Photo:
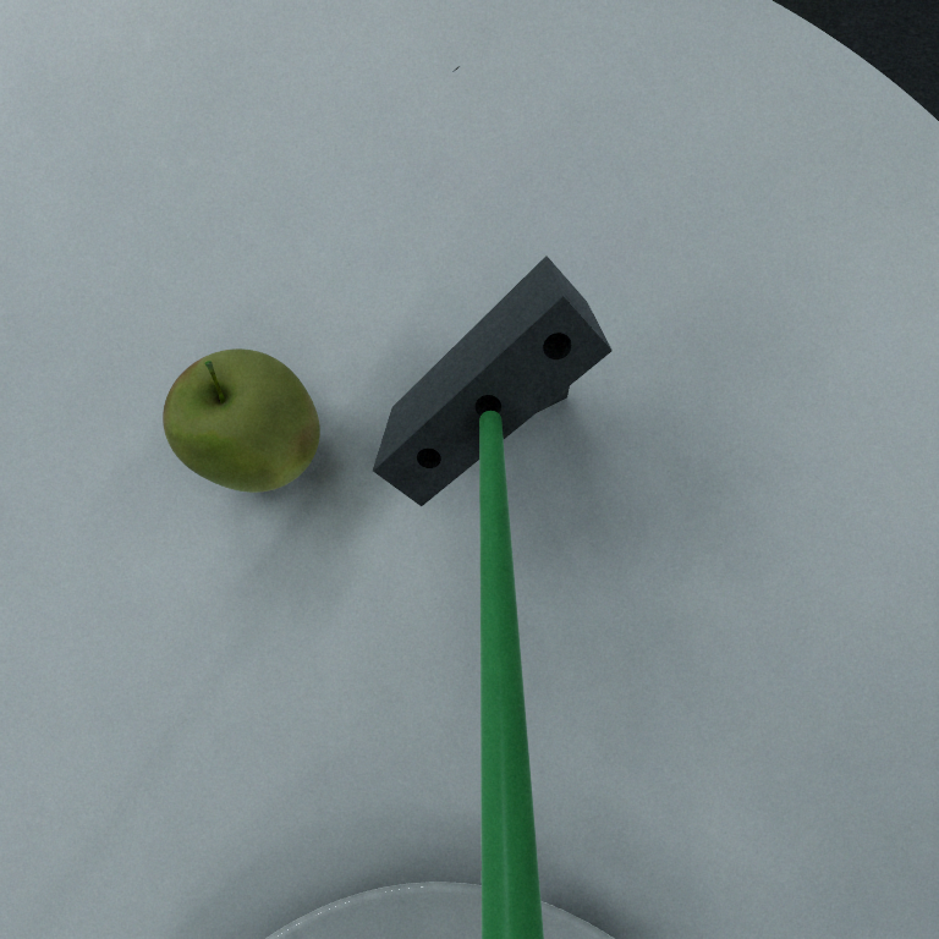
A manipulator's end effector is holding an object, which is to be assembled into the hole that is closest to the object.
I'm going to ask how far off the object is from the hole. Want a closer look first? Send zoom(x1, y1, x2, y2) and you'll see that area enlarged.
zoom(440, 370, 570, 500)
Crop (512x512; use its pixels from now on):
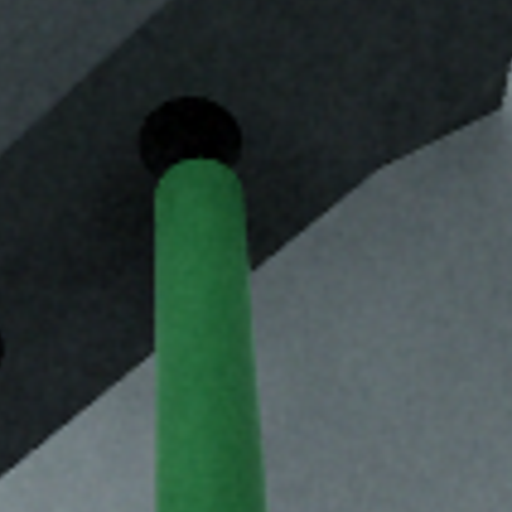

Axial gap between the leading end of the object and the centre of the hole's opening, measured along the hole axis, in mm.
5 mm

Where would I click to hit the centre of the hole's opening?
[190, 143]

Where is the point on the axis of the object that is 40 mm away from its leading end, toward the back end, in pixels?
[210, 457]

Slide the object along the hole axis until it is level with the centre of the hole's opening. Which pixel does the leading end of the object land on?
[198, 169]

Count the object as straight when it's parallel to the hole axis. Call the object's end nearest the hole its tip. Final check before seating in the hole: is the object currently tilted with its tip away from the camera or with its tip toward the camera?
It is tilted with its tip 2° away from the camera.

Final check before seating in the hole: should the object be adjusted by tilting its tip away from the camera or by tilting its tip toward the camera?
It should be adjusted by tilting its tip 2° toward the camera.

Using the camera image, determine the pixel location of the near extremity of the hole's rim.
[189, 96]

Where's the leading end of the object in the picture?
[199, 198]

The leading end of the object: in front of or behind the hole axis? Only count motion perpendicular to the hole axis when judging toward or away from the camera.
behind
